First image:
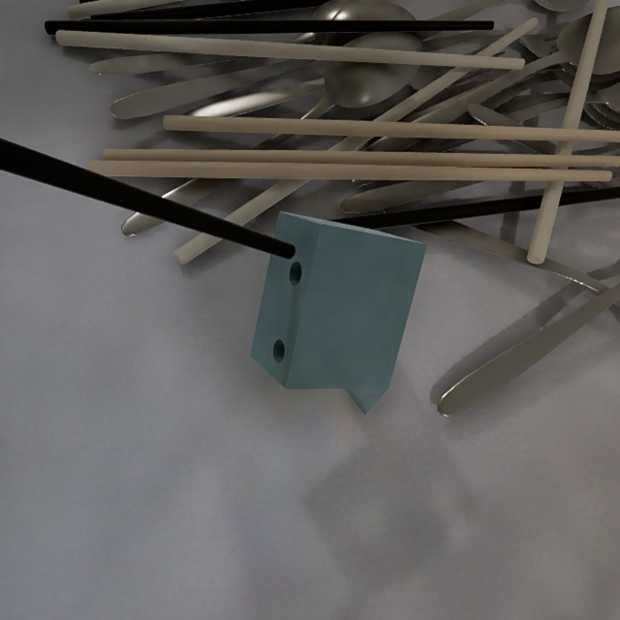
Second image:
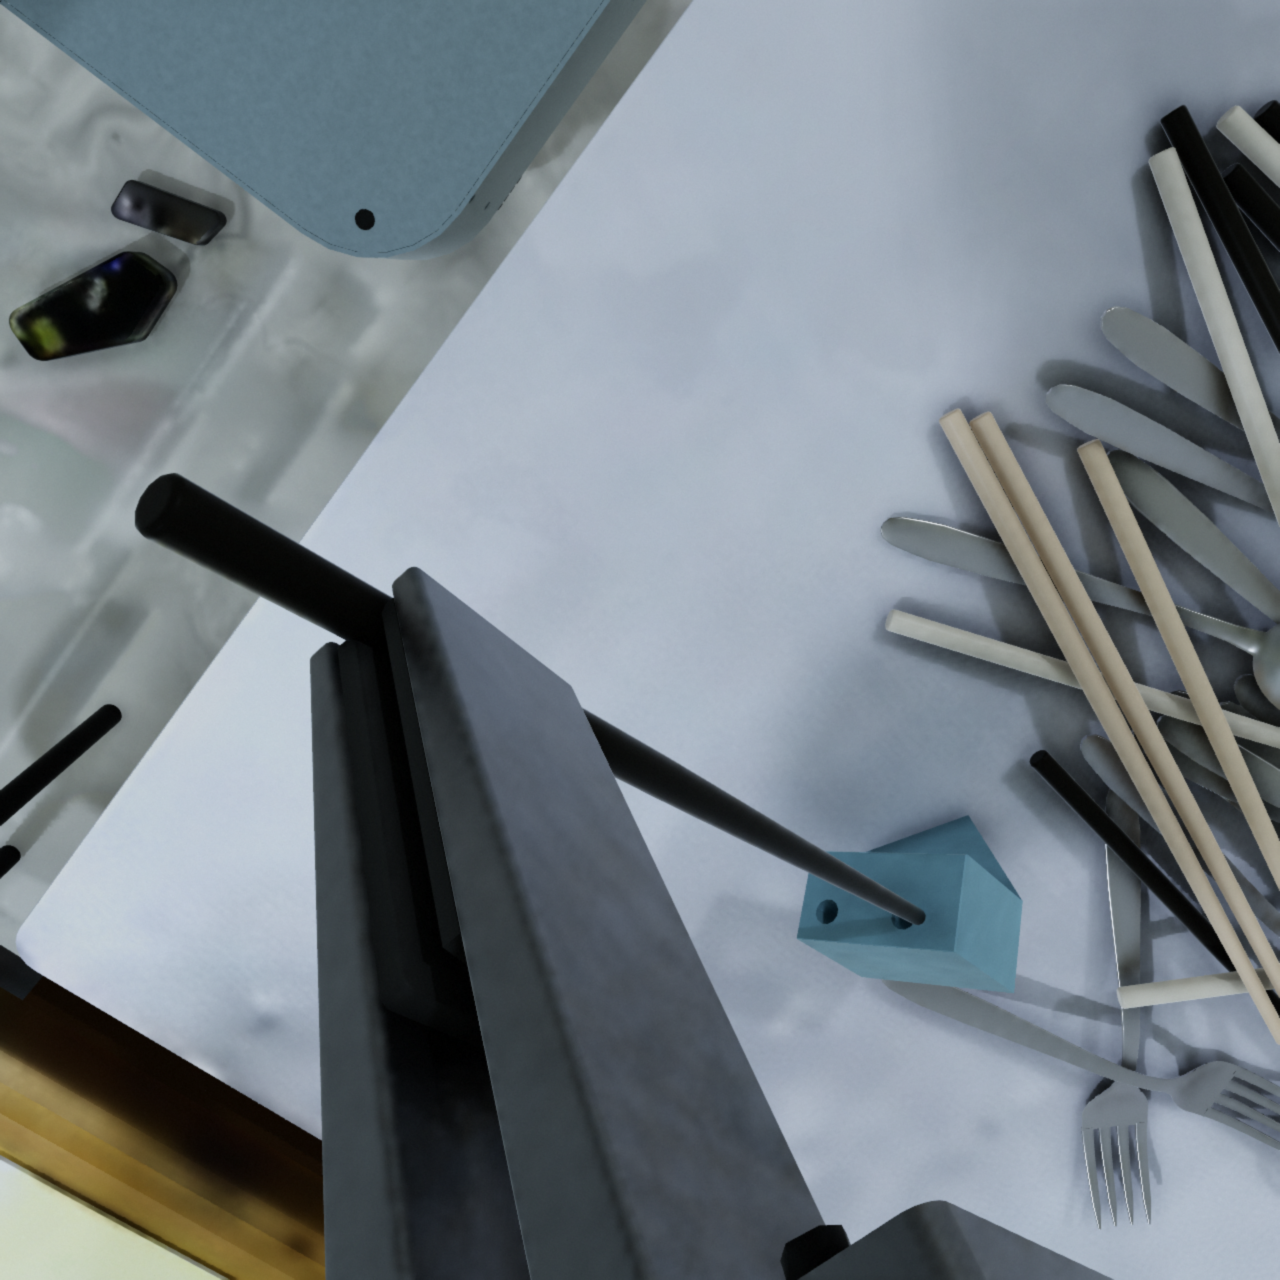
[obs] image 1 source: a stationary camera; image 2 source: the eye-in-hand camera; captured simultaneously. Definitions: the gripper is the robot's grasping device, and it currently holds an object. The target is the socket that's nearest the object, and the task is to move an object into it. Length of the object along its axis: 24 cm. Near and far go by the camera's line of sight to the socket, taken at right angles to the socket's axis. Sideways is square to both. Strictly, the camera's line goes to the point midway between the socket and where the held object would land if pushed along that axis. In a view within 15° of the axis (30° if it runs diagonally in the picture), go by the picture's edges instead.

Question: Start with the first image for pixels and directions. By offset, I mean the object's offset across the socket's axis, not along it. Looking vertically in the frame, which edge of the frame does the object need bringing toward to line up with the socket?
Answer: The bottom edge

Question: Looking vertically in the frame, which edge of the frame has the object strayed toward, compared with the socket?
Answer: The top edge

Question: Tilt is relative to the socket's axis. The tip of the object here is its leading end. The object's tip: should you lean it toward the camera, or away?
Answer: toward

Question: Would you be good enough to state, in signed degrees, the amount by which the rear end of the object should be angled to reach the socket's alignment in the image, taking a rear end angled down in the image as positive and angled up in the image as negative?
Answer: +8°

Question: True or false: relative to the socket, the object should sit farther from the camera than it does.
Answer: True
